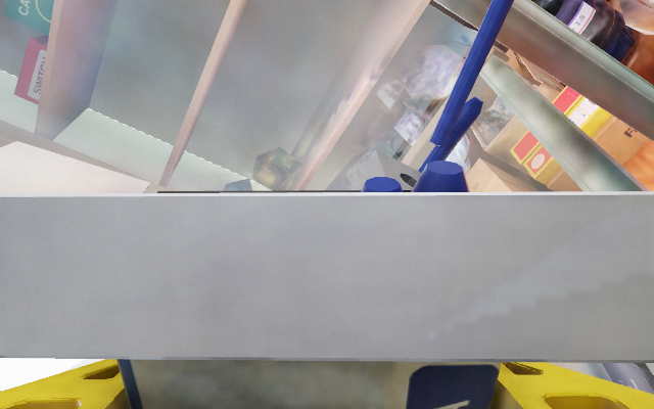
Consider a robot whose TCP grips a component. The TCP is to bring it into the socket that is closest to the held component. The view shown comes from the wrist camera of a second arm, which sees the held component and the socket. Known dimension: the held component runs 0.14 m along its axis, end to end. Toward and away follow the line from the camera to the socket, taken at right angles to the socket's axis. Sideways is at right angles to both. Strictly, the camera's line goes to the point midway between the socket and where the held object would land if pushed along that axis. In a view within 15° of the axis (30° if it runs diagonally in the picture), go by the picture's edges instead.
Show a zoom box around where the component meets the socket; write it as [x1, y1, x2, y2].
[350, 100, 490, 240]
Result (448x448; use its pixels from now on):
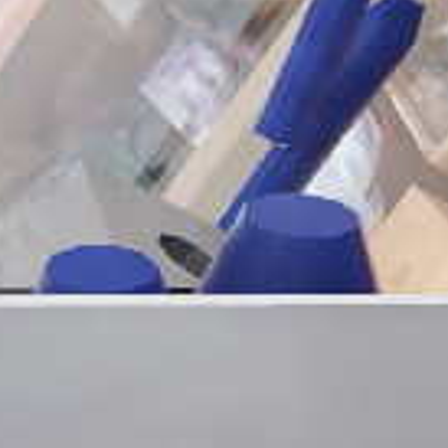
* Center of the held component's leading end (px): (274, 142)
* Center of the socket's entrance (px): (194, 259)
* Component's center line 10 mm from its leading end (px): (302, 81)
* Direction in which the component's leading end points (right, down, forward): [-0.38, 0.91, 0.18]
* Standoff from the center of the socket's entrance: 21.7 mm
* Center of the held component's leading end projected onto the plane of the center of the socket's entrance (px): (196, 252)
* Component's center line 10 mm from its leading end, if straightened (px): (313, 88)
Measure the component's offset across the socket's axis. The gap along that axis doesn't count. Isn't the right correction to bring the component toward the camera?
Yes
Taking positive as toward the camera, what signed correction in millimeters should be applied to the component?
+3.9 mm
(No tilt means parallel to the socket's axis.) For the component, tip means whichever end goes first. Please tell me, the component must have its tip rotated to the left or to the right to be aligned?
To the left.
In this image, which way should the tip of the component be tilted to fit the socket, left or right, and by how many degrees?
Left, 11 degrees
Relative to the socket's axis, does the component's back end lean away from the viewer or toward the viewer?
Away
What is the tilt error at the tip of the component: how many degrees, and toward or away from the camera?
14° toward the camera
